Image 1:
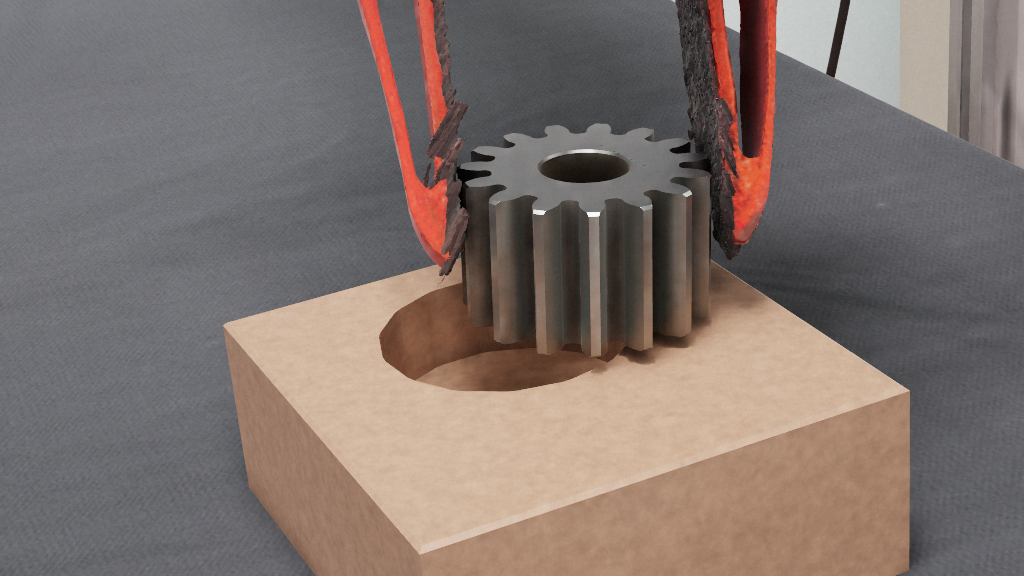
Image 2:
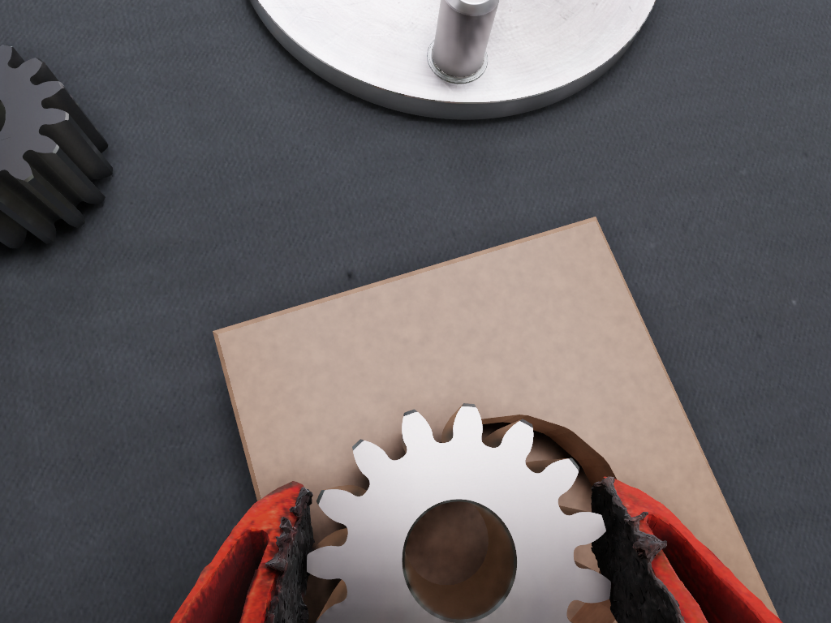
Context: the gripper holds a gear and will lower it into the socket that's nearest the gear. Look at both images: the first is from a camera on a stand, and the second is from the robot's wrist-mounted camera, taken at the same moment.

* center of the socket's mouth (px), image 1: [507, 329]
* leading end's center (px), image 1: [587, 303]
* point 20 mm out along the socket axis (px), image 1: [497, 223]
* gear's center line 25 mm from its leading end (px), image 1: [584, 167]
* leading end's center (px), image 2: [445, 538]
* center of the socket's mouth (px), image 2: [519, 535]
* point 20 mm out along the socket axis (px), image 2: [552, 547]
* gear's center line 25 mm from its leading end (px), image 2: [459, 559]
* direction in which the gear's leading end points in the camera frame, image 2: [-0.02, 0.26, 0.96]
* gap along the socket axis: 2.9 mm
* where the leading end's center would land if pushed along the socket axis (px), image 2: [443, 537]
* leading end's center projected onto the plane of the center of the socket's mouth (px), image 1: [588, 318]
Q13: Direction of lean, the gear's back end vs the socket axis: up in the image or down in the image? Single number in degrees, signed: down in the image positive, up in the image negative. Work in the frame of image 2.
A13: 1
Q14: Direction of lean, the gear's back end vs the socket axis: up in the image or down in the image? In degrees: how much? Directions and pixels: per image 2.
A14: down, 1 deg
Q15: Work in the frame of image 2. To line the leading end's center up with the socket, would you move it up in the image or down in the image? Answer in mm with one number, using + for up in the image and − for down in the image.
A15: 0.2
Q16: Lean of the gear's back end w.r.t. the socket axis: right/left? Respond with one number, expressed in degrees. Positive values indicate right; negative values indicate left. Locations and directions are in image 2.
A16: -3
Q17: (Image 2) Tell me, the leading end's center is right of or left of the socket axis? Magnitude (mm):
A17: left, 14.1 mm
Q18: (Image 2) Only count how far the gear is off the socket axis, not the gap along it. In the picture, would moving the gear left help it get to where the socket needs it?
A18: No
